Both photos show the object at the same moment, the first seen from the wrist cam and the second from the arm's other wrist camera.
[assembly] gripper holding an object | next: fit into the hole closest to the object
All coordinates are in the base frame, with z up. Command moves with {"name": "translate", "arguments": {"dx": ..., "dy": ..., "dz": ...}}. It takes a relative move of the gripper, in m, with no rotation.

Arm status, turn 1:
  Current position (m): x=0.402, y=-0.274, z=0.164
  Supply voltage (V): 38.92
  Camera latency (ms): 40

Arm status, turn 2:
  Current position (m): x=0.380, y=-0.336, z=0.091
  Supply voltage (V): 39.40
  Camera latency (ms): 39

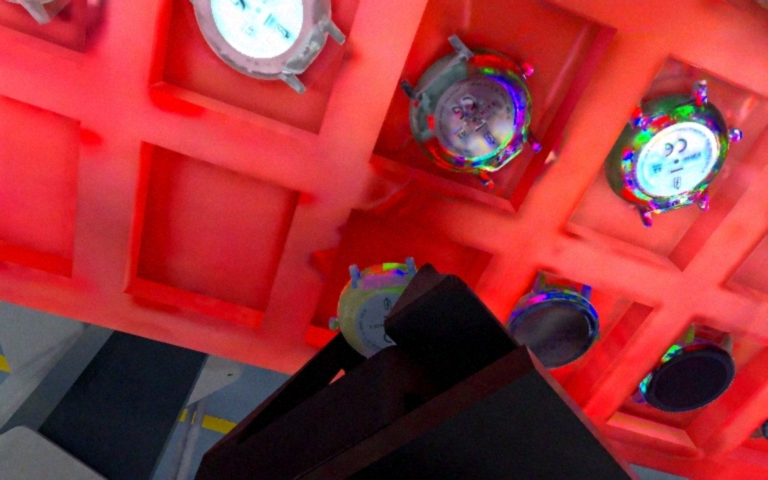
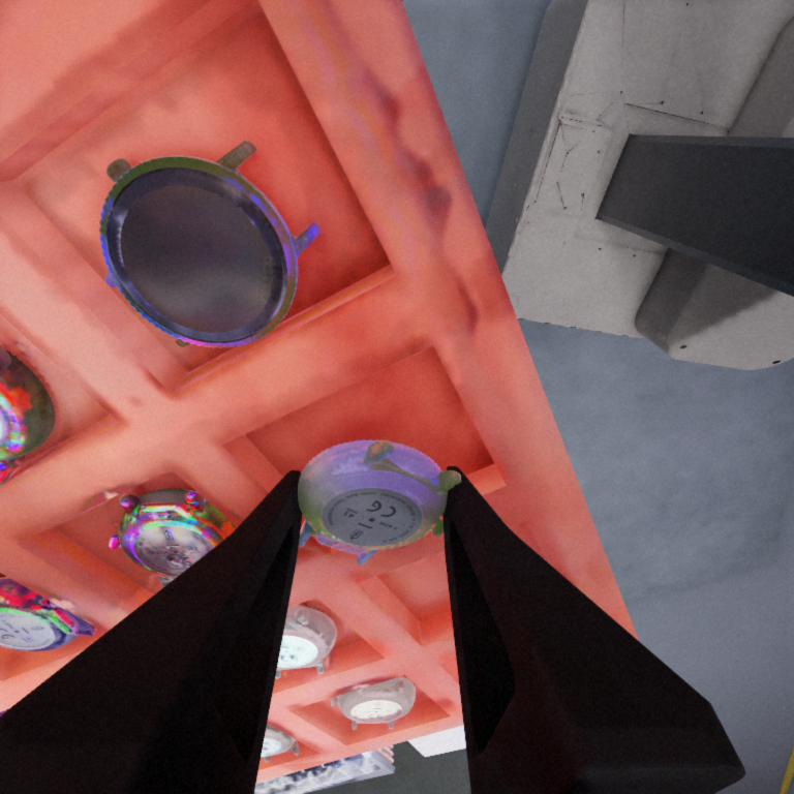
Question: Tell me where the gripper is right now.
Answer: x=0.380, y=-0.336, z=0.091

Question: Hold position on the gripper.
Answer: {"name": "translate", "arguments": {"dx": 0.000, "dy": 0.000, "dz": 0.000}}

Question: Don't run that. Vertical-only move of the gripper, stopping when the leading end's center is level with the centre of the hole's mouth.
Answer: {"name": "translate", "arguments": {"dx": 0.000, "dy": 0.000, "dz": -0.008}}
